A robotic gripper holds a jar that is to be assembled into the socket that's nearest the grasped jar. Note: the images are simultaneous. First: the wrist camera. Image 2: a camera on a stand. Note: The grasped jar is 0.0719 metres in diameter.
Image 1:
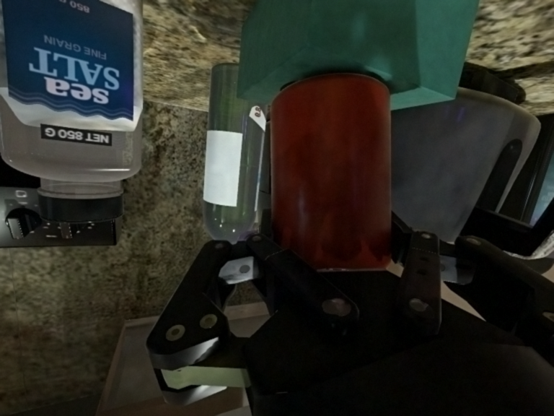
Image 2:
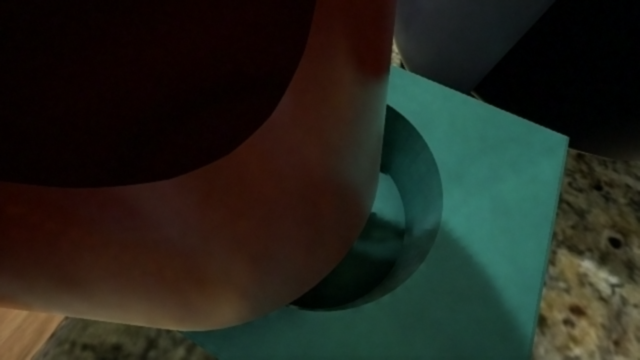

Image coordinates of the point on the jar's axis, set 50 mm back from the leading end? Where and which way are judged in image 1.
(327, 181)
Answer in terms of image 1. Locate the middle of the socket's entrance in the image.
(330, 96)
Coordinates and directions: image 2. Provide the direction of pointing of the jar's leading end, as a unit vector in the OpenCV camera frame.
[0.13, 0.53, 0.84]
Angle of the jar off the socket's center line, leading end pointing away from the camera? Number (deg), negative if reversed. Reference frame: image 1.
9
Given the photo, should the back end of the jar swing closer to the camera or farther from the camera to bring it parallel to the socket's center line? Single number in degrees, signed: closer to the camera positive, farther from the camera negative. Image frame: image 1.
-9
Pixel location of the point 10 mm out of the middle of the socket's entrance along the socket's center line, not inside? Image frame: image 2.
(324, 161)
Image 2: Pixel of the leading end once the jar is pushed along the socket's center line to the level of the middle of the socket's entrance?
(244, 188)
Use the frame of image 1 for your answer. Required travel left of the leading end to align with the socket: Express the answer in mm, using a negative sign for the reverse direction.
-2
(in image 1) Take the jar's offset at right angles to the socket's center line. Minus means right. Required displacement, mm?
-2 mm
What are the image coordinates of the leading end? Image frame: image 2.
(237, 175)
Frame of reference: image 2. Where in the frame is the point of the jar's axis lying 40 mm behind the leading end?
(128, 17)
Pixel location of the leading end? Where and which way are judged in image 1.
(327, 101)
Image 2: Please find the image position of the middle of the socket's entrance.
(322, 177)
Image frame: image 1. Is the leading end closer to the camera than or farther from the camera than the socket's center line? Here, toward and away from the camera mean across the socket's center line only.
closer
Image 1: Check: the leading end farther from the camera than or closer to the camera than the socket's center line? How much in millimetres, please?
closer, 23 mm
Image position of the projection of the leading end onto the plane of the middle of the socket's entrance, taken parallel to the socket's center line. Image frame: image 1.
(329, 85)
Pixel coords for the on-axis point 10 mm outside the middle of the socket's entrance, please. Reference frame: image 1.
(328, 111)
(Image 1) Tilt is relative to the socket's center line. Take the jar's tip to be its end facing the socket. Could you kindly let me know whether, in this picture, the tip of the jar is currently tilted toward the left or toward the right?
The tip is tilted toward the left.
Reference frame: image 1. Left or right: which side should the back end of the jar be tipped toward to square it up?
Left
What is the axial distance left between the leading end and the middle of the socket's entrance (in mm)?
9 mm
